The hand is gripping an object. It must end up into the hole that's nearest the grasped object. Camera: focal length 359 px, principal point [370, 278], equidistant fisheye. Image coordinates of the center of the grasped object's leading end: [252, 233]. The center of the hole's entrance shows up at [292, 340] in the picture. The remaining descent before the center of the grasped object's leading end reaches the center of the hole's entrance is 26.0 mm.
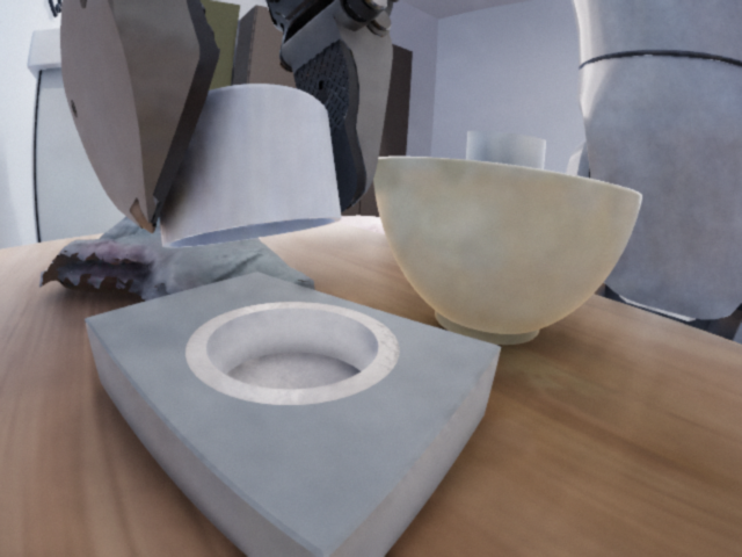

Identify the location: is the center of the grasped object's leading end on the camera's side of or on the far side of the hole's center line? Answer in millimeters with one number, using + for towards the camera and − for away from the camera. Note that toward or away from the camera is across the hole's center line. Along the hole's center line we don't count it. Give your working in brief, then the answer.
Bottom at [252, 233], hole at [292, 340]
Gap along the axis ≈ 26.0 mm
Pushed straight in, it lands at [256, 348]
Its miss has a component of 7.4 px towards the camera
Scale that way ≈ 2.01 px/mm
Offset = 7.4 / 2.01 = 3.7 mm
Answer: +3.7
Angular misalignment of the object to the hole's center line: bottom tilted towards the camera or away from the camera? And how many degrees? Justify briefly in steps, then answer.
If it were straight, the object would be seen about 80° from end-on
It's seen about 94° from end-on
Its tail end leans 94 - 80 = 14° away from the camera, so its bottom points towards the camera
Answer: Towards, 14°
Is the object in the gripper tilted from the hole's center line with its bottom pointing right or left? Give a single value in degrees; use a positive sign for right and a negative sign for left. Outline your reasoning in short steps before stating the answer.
Bottom at [252, 233]
20 mm back along its center line: [242, 138]
If it were straight, that would be at [254, 132]
The difference has a component of 13.6 px left
At about 4.89 px/mm, that's 13.6 / 4.89 = 2.8 mm
Its tail end leans asin(2.8 / 20) = 8° that way, so its bottom points right
Answer: +8
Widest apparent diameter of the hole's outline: 172 px
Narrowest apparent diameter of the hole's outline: 81 px
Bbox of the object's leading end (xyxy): [162, 217, 341, 247]
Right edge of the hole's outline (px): [375, 335]
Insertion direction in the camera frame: [-0.06, 0.96, 0.29]
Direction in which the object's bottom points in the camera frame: [0.14, 0.99, 0.10]
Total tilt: 16°
